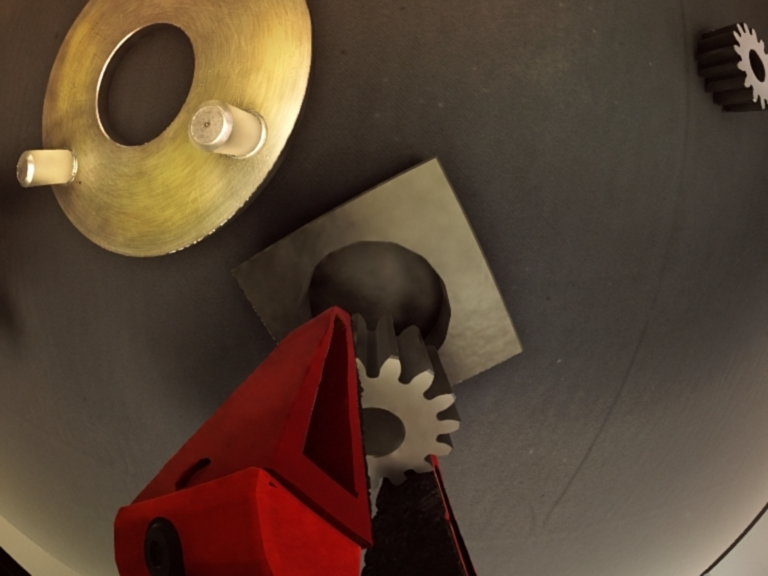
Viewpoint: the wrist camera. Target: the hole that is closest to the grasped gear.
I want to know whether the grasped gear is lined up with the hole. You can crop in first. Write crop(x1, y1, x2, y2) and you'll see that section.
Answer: crop(220, 130, 640, 550)
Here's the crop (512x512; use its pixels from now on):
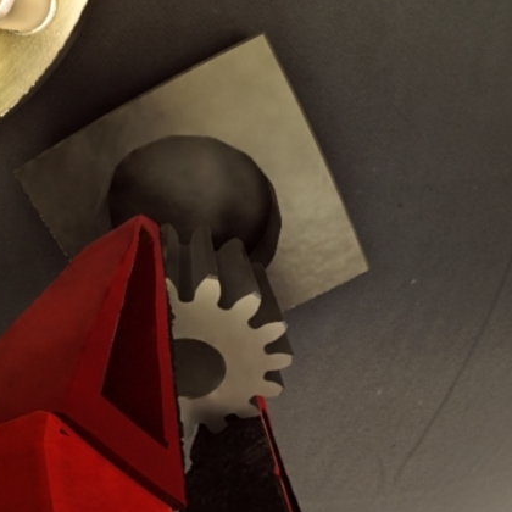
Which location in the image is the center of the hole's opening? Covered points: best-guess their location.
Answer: [187, 228]
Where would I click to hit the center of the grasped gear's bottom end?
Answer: [183, 302]
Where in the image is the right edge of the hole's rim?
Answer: [280, 235]
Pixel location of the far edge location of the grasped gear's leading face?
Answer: [178, 369]
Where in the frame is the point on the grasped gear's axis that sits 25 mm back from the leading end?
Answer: [184, 368]
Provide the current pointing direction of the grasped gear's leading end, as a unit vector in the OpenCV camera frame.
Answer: [-0.04, -0.28, 0.96]
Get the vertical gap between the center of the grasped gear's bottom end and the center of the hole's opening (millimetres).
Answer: 5.3 mm
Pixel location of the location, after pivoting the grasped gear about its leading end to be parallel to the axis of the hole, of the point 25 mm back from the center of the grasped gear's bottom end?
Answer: [178, 370]
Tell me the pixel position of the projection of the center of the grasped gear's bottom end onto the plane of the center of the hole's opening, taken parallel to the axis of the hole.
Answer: [184, 291]
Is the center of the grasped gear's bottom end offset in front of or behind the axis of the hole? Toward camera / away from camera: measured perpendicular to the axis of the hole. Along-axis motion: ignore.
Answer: Behind
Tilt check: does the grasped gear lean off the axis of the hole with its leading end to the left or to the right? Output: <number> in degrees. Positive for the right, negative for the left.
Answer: -3
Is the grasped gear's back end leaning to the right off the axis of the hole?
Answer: Yes
